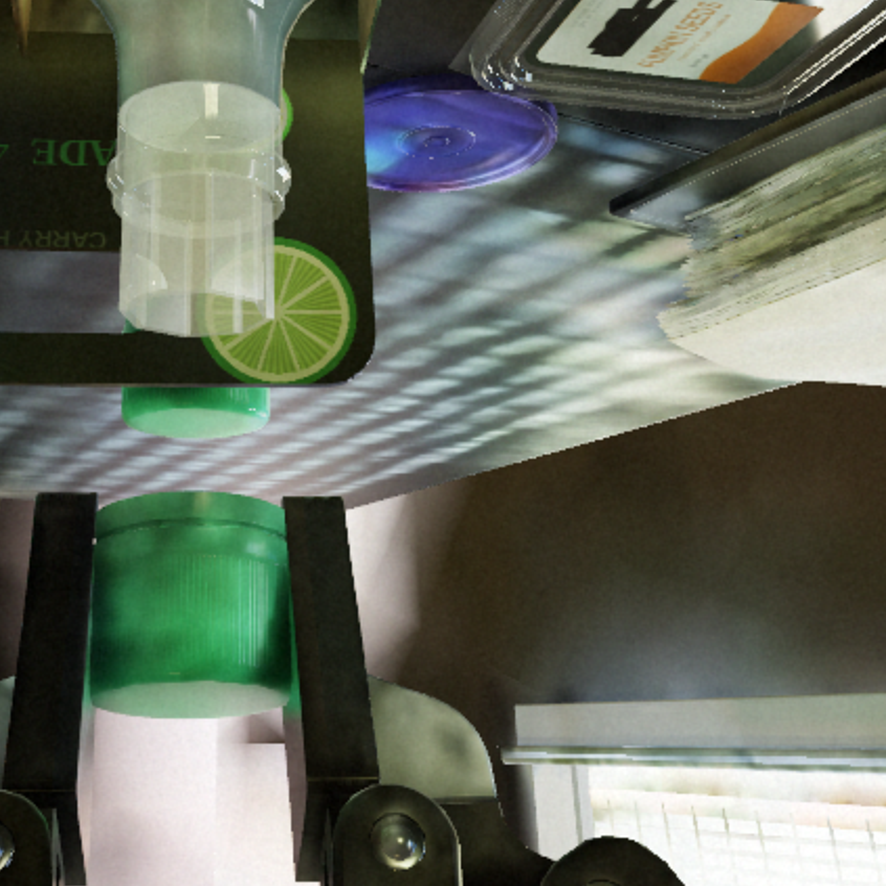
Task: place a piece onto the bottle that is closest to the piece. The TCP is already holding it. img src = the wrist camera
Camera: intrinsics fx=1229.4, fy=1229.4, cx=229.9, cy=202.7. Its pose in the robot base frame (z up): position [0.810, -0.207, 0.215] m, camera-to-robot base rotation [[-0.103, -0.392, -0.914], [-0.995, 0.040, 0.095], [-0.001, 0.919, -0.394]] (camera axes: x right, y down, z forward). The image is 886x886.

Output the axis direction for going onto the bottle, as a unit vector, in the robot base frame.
[0.00, 0.00, -1.00]
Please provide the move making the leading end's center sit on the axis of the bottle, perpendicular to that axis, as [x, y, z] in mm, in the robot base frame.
[-2.1, -0.2, 0.0]
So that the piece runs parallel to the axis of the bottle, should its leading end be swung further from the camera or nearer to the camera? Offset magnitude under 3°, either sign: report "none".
nearer
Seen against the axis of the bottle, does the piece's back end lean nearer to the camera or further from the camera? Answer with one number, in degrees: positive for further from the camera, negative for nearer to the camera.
-9
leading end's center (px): [190, 524]
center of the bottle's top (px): [197, 314]
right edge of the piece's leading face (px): [292, 523]
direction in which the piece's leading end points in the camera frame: [-0.01, -0.84, 0.54]
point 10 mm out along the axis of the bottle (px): [196, 387]
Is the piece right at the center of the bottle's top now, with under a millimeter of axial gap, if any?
no
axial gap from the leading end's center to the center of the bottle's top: 28 mm
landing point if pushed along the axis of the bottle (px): [193, 309]
